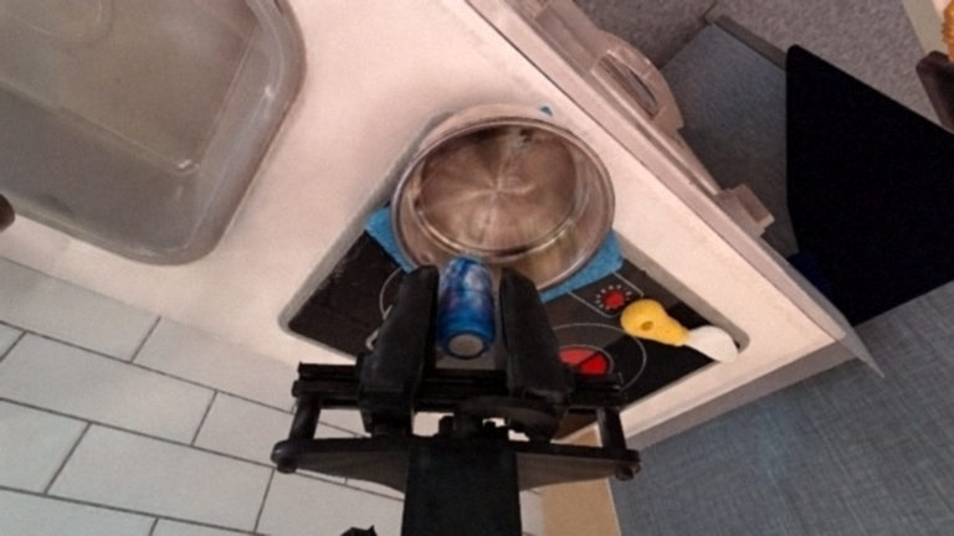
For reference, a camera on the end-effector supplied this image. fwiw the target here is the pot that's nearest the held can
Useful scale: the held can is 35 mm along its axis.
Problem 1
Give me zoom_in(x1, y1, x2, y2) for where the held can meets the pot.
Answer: zoom_in(220, 0, 730, 510)
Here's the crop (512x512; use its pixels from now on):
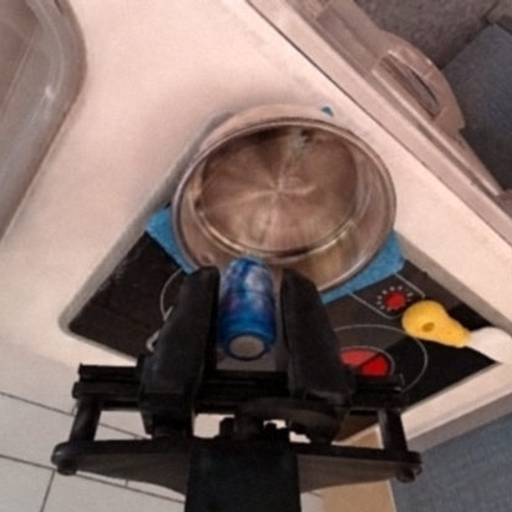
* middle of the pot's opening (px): (282, 225)
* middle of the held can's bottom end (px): (246, 277)
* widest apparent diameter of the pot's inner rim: 211 px
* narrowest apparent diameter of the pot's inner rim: 170 px
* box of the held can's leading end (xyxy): [220, 257, 273, 295]
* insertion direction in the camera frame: [-0.02, -0.68, 0.73]
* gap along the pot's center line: 26.2 mm
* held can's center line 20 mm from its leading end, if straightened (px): (247, 314)
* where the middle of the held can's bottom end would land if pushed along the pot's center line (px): (246, 236)

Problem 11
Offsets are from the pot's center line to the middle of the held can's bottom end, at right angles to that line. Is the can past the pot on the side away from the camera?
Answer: Yes

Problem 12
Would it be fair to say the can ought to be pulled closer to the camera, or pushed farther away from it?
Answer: pulled

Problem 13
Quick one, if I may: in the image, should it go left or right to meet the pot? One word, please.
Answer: right
